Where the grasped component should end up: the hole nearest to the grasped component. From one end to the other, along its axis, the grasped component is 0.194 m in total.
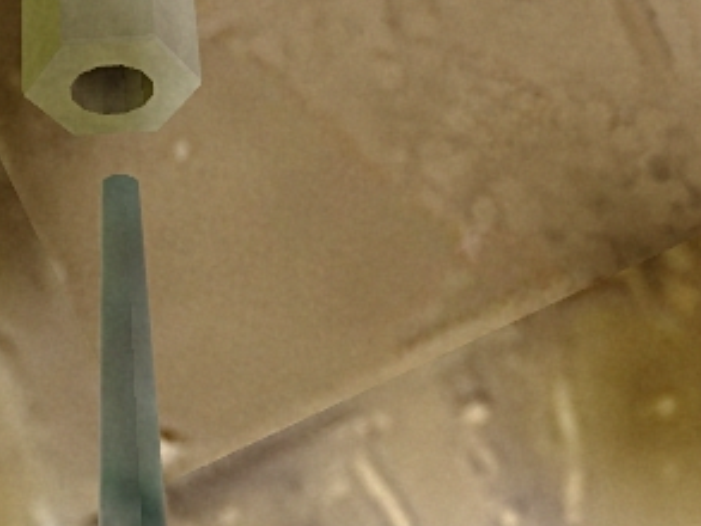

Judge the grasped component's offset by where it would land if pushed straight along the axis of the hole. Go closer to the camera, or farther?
Farther.
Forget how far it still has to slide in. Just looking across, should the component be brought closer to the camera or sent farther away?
farther away
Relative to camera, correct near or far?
Far
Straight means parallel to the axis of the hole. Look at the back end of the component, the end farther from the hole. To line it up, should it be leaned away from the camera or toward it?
Away
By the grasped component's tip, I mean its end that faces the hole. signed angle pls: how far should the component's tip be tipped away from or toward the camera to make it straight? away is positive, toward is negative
-2°
